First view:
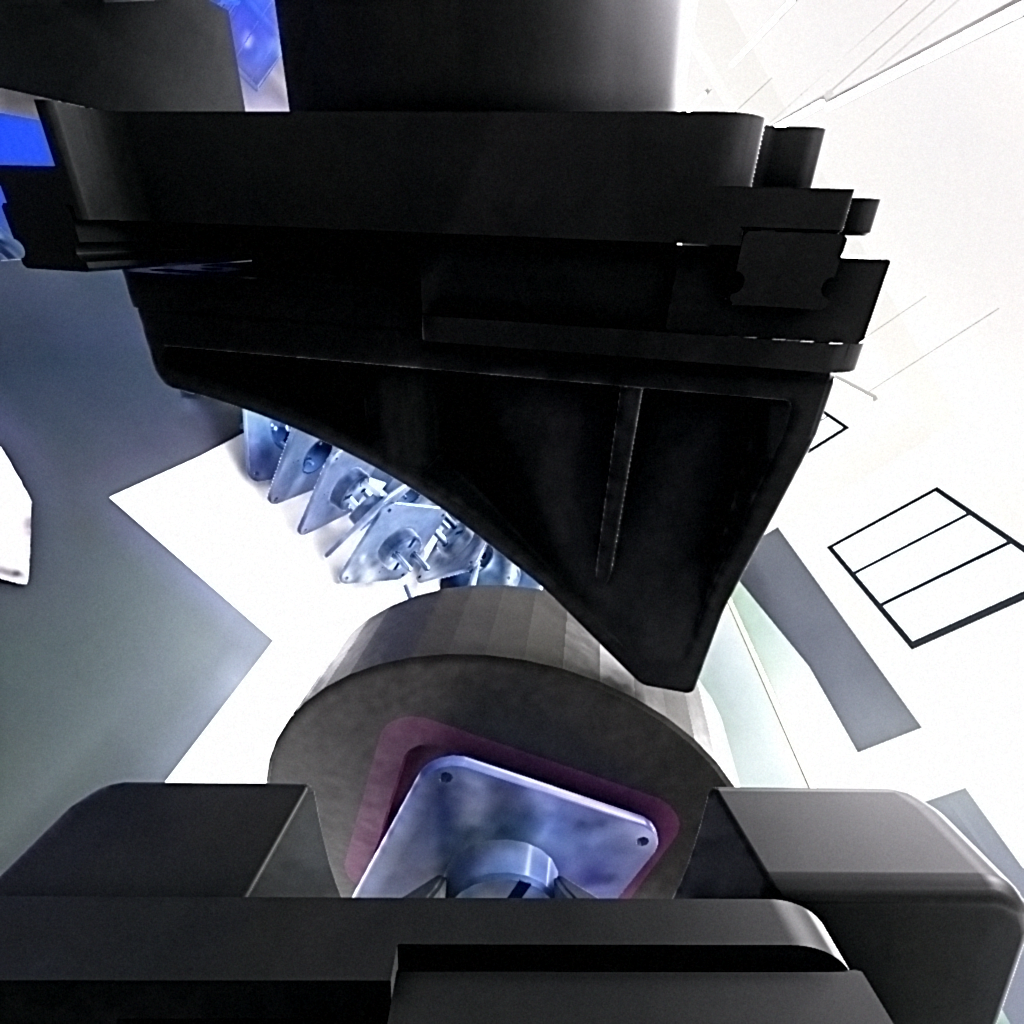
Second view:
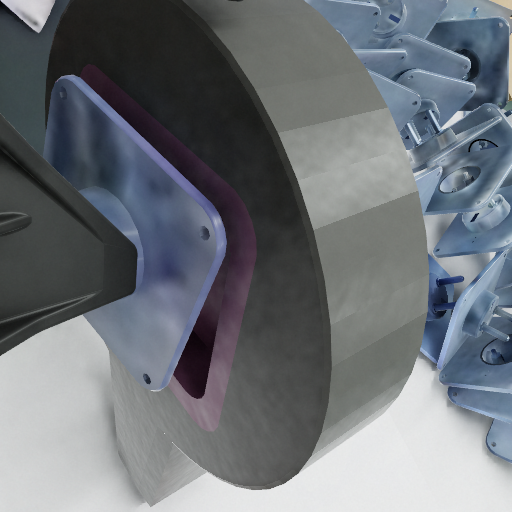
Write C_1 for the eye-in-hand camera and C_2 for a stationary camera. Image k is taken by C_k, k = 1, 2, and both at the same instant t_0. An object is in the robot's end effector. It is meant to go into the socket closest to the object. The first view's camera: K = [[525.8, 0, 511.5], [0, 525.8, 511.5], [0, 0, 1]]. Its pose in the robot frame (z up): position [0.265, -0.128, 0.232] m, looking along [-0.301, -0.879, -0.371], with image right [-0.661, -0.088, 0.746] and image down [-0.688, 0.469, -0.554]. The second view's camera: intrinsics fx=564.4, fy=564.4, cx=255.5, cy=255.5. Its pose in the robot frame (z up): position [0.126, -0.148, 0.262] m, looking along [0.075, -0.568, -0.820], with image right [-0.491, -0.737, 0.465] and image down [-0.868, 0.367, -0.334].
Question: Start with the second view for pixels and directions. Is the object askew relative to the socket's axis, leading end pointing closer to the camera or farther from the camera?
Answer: Farther
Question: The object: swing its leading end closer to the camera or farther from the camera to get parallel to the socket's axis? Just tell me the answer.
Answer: Closer
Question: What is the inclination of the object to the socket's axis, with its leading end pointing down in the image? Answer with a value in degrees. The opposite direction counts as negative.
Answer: -1
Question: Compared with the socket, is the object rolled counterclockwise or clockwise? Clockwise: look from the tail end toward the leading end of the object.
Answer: Clockwise
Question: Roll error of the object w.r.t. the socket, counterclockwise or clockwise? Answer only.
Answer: Clockwise
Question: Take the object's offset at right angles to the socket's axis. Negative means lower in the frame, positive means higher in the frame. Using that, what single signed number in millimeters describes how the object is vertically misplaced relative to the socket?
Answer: +6 mm
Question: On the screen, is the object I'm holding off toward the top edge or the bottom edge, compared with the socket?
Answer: top
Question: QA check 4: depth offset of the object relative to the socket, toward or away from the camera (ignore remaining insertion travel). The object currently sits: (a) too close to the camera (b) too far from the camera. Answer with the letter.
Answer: a
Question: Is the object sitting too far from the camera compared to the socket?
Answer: No
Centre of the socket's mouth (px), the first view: (496, 850)
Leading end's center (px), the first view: (501, 868)
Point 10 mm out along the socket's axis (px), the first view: (489, 886)
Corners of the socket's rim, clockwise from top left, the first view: (410, 735), (653, 818), (566, 945), (366, 876)
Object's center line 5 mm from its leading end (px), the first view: (501, 887)
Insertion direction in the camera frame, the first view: [0.14, -0.41, 0.90]
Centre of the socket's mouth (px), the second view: (147, 253)
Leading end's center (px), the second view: (117, 239)
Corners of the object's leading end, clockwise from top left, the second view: (65, 60), (240, 226), (163, 399), (38, 248)
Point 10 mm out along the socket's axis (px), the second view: (115, 264)
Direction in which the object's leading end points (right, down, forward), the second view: [0.66, -0.30, 0.69]
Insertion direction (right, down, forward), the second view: [0.77, -0.30, 0.56]
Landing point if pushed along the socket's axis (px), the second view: (149, 229)
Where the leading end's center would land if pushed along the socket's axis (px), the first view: (506, 832)
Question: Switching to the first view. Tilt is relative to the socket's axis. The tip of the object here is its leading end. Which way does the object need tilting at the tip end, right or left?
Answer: Right
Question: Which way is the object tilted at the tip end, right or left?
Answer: Left
